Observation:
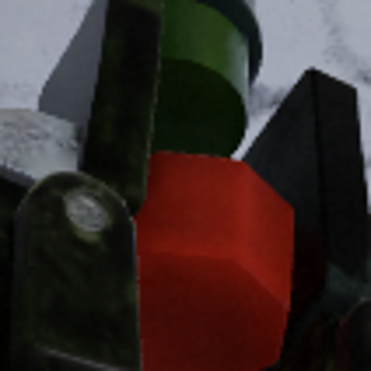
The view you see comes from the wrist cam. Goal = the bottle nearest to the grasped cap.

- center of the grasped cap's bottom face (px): (188, 228)
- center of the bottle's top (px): (166, 120)
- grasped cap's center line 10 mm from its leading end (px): (184, 295)
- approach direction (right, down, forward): [0.01, -0.54, 0.84]
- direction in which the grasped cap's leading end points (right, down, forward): [0.03, -0.53, 0.84]
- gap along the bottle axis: 16 mm
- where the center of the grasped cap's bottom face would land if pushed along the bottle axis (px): (191, 133)

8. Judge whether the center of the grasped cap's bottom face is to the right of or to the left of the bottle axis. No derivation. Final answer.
right

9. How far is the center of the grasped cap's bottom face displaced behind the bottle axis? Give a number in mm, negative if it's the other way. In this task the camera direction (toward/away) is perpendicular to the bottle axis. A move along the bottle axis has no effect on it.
+2

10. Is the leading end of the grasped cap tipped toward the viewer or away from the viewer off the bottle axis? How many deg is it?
0°
